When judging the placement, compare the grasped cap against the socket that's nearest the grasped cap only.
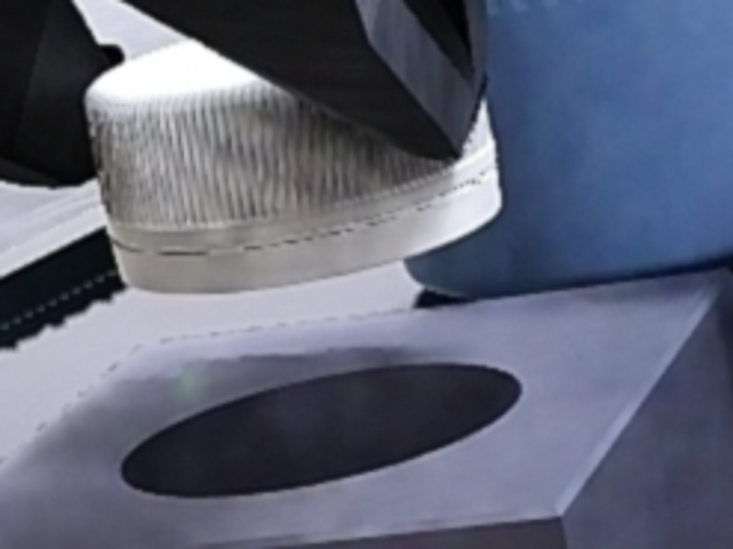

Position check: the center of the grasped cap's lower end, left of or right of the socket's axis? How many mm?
2.4 mm right
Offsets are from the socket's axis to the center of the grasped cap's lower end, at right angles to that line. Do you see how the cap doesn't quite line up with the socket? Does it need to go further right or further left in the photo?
It needs to go further left.
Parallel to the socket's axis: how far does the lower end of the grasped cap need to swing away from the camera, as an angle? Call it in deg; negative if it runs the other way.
-0.5
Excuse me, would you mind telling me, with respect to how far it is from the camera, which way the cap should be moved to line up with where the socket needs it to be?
Nearer the camera
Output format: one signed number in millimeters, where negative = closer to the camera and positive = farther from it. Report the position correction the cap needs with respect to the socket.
-3.5
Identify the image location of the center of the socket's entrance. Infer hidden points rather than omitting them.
(320, 427)
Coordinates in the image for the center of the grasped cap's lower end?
(310, 239)
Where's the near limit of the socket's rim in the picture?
(330, 481)
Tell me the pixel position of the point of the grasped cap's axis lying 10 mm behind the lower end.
(286, 113)
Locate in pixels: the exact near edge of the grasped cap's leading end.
(320, 281)
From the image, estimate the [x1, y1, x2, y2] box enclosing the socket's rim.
[121, 363, 521, 497]
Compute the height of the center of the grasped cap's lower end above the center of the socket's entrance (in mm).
13.9
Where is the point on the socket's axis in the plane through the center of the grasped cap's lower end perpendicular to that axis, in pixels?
(282, 254)
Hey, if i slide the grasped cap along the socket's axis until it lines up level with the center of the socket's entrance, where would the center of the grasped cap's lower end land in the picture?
(347, 409)
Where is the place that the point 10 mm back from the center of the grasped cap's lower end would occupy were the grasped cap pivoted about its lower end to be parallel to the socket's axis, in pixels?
(283, 114)
